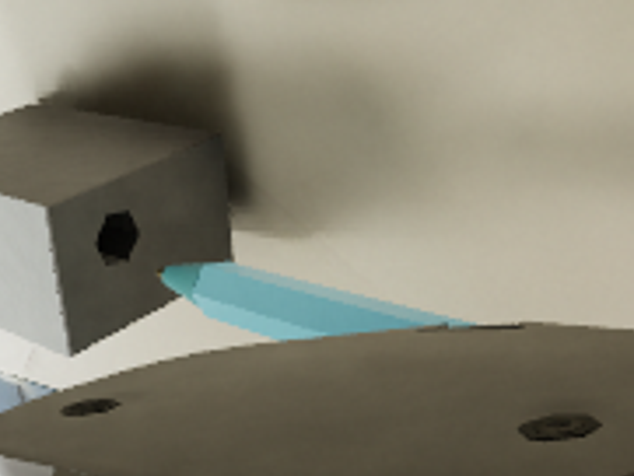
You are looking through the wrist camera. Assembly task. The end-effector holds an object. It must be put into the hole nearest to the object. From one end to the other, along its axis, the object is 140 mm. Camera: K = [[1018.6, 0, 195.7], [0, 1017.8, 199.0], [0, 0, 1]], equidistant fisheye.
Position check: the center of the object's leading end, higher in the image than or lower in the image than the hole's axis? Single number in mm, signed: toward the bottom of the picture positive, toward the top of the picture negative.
3.1
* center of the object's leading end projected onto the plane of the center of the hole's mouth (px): (104, 255)
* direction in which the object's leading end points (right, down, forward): [-0.59, -0.11, 0.80]
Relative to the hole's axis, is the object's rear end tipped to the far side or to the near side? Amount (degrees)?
11.8° to the near side
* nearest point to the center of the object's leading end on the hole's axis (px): (171, 253)
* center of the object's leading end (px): (157, 271)
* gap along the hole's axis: 11.4 mm
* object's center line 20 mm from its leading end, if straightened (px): (264, 303)
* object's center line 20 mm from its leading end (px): (244, 297)
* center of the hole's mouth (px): (117, 238)
